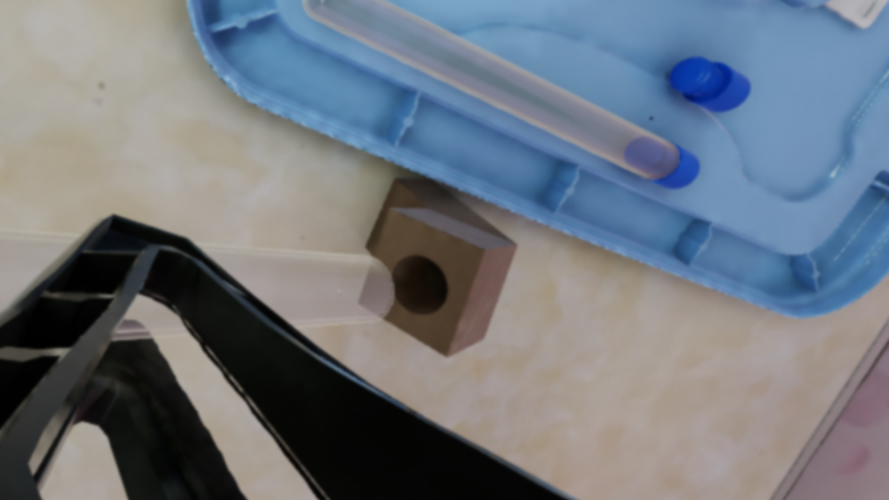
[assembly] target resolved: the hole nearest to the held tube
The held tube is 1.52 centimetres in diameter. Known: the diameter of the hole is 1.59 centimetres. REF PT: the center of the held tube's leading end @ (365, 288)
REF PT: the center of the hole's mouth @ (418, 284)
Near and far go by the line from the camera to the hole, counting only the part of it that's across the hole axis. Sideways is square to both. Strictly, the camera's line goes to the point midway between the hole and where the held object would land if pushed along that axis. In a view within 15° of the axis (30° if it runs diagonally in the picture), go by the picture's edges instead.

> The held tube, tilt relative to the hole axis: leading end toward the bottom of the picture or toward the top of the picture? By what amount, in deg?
Down, 6°

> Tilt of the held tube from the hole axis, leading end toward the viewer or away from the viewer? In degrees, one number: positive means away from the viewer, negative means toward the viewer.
-1

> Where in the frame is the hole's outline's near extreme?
(445, 278)

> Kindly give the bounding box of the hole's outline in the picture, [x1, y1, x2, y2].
[391, 255, 447, 315]

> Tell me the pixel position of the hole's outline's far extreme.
(392, 290)

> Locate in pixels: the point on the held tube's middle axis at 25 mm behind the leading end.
(301, 288)

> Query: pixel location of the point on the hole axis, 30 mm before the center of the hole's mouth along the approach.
(364, 296)

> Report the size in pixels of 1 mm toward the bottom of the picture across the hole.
3.9

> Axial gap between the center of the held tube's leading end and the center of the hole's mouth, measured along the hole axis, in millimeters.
28.0 mm

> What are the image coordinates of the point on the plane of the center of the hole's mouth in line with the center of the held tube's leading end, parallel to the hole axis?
(415, 278)

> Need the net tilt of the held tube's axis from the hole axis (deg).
6°
